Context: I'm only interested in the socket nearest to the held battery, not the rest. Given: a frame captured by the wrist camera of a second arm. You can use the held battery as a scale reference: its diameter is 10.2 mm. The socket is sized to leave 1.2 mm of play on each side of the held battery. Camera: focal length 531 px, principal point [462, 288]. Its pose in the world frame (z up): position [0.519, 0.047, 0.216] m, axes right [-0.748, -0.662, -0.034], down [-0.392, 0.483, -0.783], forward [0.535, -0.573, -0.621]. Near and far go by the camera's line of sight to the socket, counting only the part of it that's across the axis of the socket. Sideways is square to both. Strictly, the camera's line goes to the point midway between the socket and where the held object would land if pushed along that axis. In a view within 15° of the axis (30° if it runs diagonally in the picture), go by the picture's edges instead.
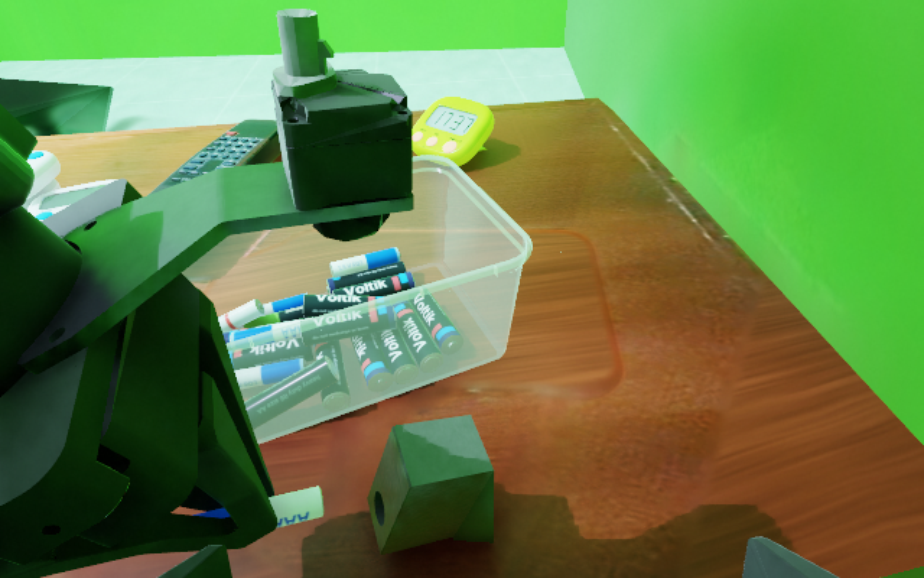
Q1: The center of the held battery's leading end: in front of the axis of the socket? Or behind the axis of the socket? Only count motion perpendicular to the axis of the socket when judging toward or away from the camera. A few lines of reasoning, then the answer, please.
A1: Leading end at [321, 500], socket at [379, 508]
Gap along the axis ≈ 22.1 mm
Pushed straight in, it lands at [381, 489]
Its miss has a component of 4.9 px toward the viewer
Scale that way ≈ 0.73 px/mm
Offset = 4.9 / 0.73 = 6.7 mm
So: in front
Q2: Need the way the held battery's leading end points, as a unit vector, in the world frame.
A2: [-0.45, -0.87, -0.20]
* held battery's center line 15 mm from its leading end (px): [277, 511]
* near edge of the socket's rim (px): [384, 507]
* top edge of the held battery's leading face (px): [319, 485]
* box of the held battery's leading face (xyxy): [319, 485, 324, 516]
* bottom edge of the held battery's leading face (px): [323, 516]
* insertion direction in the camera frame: [0.90, -0.02, 0.44]
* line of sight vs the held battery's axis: 85 degrees
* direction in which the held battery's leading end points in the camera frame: [0.92, -0.09, 0.38]
